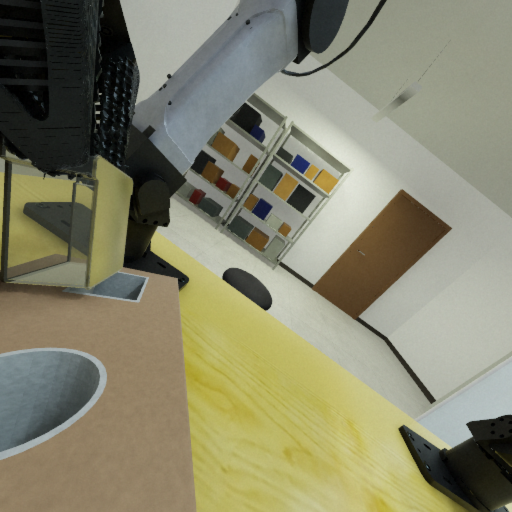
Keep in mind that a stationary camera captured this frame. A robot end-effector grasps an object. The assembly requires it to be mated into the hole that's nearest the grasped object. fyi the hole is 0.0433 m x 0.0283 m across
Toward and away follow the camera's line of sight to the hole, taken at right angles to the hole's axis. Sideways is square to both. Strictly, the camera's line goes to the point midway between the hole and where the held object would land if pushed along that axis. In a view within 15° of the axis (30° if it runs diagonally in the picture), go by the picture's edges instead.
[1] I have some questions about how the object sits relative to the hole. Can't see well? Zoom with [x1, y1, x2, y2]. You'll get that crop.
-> [0, 90, 270, 360]
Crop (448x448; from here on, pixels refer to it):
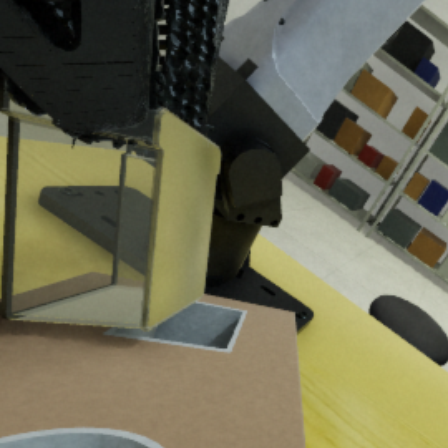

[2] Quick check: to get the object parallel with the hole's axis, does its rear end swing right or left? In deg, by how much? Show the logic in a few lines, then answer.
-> Leading end at (126, 308)
50 mm back along its center line: (140, 138)
If it were straight, that would be at (170, 146)
The difference has a component of 32.2 px left
At about 4.68 px/mm, that's 32.2 / 4.68 = 6.9 mm
Its rear end leans asin(6.9 / 50) = 8° that way, so its leading end points right
=> right, 8°

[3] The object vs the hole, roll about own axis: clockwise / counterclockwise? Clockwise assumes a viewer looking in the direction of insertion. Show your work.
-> Across its leading end, its midline runs from (67, 303) to (180, 312)
Matched to the hole, that would run from (64, 304) to (181, 311)
So it's rolled about 6° clockwise
=> clockwise

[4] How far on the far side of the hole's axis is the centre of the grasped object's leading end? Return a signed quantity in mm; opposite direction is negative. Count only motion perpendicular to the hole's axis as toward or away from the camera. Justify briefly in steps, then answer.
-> Leading end at (126, 308), hole at (192, 319)
Gap along the axis ≈ 4.7 mm
Pushed straight in, it lands at (122, 322)
Its miss has a component of 10.2 px towards the camera
Scale that way ≈ 1.06 px/mm
Offset = 10.2 / 1.06 = 9.6 mm
=> -9.6

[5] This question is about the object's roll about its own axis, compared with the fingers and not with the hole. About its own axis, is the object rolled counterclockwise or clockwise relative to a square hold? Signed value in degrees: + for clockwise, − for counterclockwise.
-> 5

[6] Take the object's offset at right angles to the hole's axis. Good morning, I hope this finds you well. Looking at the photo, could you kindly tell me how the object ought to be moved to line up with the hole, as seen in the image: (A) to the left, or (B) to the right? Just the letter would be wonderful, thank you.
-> B

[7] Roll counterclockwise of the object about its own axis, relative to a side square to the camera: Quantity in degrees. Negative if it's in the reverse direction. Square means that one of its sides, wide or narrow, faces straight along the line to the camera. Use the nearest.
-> -24

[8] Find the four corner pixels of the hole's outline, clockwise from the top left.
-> (112, 332), (165, 296), (243, 311), (226, 349)

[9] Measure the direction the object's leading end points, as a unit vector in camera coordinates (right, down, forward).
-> [-0.18, 0.98, 0.11]

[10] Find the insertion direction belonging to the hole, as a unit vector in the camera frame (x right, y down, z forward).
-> [-0.31, 0.95, 0.05]
